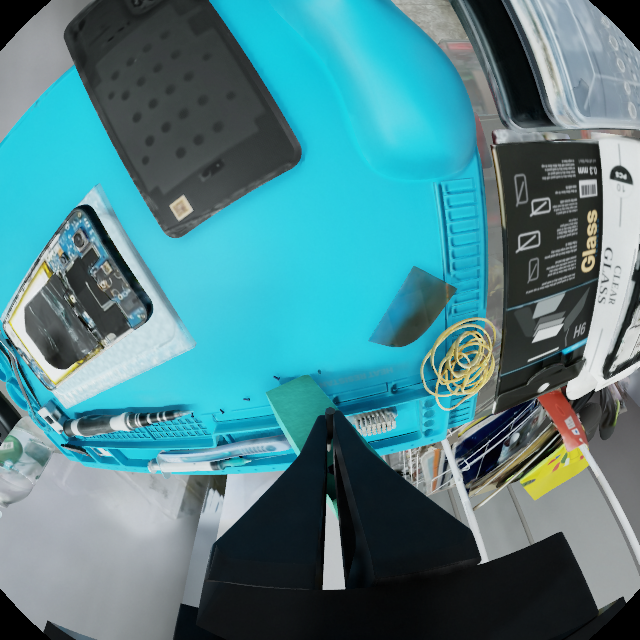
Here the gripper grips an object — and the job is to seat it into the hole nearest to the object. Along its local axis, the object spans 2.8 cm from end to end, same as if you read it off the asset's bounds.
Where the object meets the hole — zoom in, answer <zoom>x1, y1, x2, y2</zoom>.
<zoom>270, 390, 370, 490</zoom>
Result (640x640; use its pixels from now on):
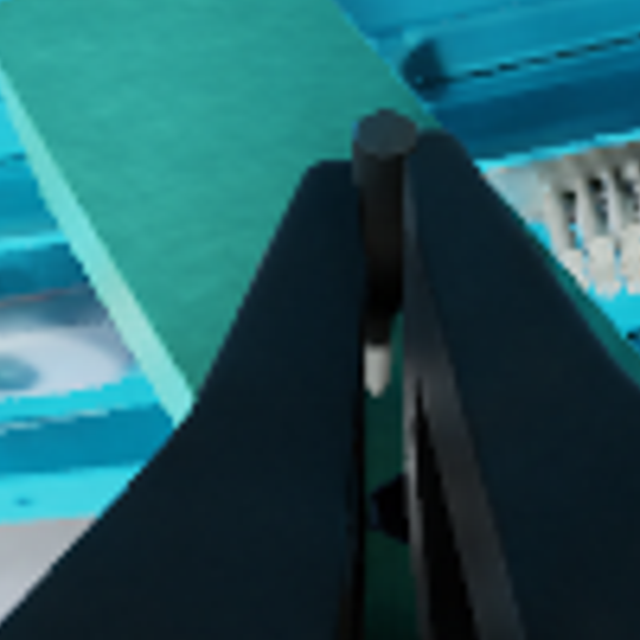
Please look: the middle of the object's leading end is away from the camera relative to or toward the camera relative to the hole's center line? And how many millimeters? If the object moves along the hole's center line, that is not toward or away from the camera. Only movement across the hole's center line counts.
away, 9 mm
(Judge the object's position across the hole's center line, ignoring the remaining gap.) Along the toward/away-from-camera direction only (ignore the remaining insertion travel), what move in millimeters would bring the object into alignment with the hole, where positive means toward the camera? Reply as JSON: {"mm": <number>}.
{"mm": 9}
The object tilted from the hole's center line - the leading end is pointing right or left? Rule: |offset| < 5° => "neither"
left
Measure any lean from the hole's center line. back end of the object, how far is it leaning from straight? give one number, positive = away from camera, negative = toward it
-2°
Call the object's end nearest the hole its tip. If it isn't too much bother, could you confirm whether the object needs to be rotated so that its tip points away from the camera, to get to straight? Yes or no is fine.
No
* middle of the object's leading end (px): (376, 390)
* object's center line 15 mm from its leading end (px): (381, 260)
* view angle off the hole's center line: 31°
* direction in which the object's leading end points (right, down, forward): [0.00, 0.86, 0.50]
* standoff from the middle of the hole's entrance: 1 mm
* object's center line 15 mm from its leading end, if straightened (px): (341, 261)
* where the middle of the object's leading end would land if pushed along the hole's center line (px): (379, 399)
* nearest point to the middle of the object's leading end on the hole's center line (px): (403, 498)
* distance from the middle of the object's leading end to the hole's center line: 9 mm
